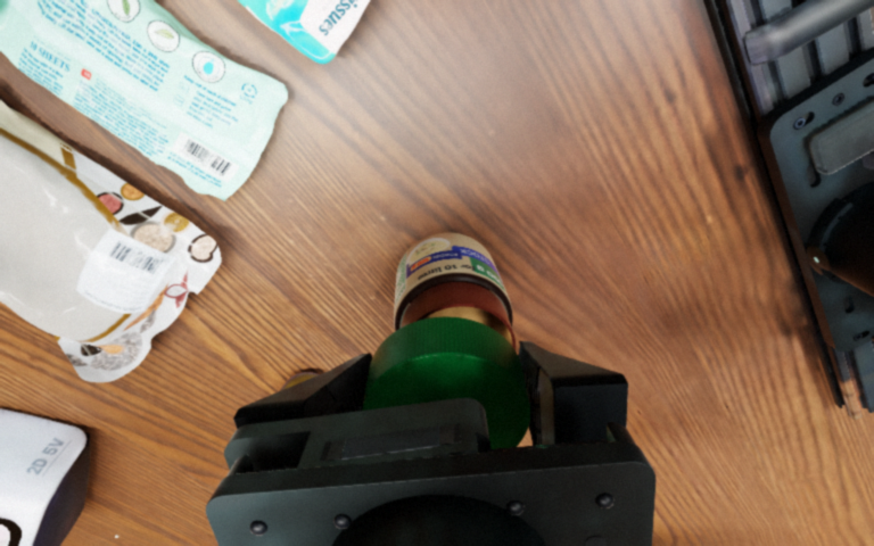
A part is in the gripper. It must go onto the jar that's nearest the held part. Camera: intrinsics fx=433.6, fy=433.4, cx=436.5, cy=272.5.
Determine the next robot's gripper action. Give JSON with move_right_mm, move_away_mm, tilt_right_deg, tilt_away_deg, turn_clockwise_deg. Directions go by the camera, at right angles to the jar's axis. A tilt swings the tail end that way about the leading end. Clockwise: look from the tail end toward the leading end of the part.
{"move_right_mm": 8.3, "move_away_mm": 9.8, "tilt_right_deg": 4, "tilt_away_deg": 1, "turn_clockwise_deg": 0}
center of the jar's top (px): (458, 351)
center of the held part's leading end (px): (445, 379)
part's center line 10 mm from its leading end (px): (445, 396)
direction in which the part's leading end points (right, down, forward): [0.00, -0.48, 0.88]
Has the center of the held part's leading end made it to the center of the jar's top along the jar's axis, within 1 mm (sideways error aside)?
no
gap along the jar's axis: 29.4 mm
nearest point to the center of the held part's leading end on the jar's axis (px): (466, 393)
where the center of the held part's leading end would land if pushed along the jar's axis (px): (440, 339)
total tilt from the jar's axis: 4°
